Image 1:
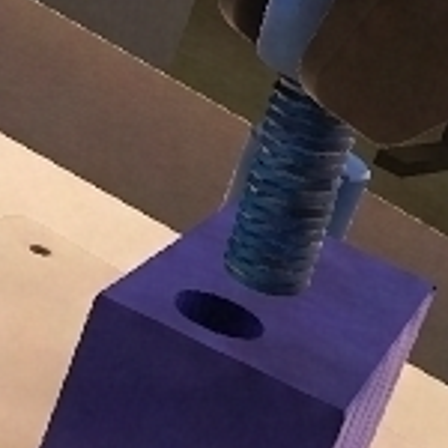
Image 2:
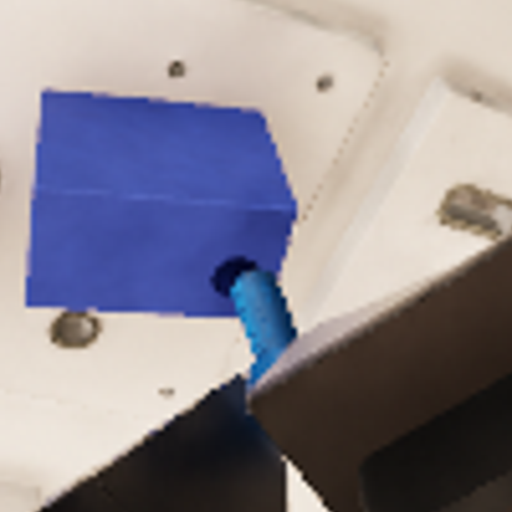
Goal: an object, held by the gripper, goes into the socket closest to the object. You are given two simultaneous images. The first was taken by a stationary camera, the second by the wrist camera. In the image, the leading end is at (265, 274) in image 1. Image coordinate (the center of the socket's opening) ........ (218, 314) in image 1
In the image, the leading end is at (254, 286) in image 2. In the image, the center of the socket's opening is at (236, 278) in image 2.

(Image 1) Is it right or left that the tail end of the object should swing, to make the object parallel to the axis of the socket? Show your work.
Leading end at (265, 274)
10 mm back along its center line: (294, 175)
If it were straight, that would be at (304, 175)
The difference has a component of 9.4 px left
At about 11.27 px/mm, that's 9.4 / 11.27 = 0.8 mm
Its tail end leans asin(0.8 / 10) = 5° that way, so its leading end points right
=> Right

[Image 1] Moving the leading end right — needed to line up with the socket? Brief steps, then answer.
Leading end at (265, 274), socket at (218, 314)
Gap along the axis ≈ 6.1 mm
Pushed straight in, it lands at (242, 333)
Its miss has a component of 29.3 px right
Scale that way ≈ 10.86 px/mm
Offset = 29.3 / 10.86 = 2.7 mm
=> No

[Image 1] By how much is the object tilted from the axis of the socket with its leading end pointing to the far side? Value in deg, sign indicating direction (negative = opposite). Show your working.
If it were straight, the object would be seen about 71° from end-on
It's seen about 66° from end-on
Its tail end leans 71 - 66 = 5° to the near side, so its leading end points to the far side
=> 5
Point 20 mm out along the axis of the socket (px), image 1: (293, 119)
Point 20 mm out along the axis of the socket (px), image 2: (254, 353)
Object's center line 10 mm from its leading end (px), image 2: (269, 327)
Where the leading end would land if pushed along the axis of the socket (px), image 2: (249, 265)

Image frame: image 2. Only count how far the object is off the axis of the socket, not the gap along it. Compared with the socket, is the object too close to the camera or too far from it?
Too close

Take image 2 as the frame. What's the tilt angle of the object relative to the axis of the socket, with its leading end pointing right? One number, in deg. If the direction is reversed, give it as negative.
-3
